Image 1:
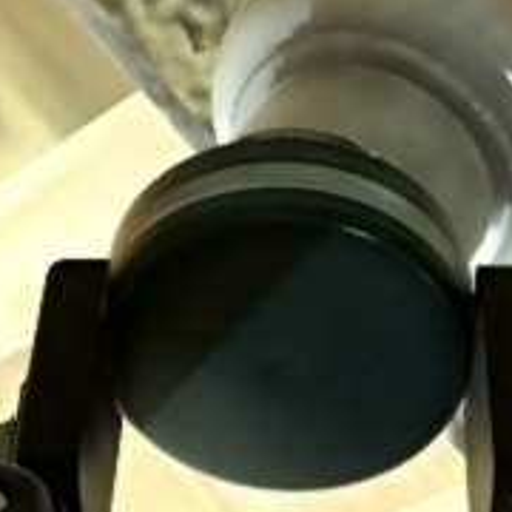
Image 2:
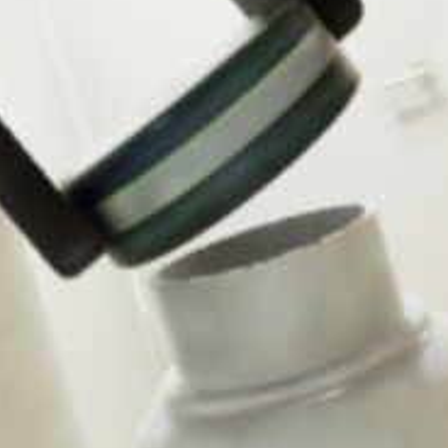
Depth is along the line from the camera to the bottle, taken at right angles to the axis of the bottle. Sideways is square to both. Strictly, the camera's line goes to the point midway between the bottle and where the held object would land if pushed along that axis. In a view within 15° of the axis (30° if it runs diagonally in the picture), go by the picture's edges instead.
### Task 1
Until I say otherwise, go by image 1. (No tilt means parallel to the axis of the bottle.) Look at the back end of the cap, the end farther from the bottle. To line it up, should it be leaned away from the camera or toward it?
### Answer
Away
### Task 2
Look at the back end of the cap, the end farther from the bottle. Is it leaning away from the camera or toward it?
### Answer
Toward it
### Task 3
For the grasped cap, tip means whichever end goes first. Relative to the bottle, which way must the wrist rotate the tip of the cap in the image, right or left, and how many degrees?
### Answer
Right, 18 degrees
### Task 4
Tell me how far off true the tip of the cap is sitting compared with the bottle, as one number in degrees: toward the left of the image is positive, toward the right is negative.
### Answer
18°
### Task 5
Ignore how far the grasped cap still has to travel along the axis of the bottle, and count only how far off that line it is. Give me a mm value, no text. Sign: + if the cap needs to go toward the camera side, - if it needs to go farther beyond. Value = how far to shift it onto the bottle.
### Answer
-1.7
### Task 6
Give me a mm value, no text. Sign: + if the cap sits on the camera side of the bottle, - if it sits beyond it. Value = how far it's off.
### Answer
1.7
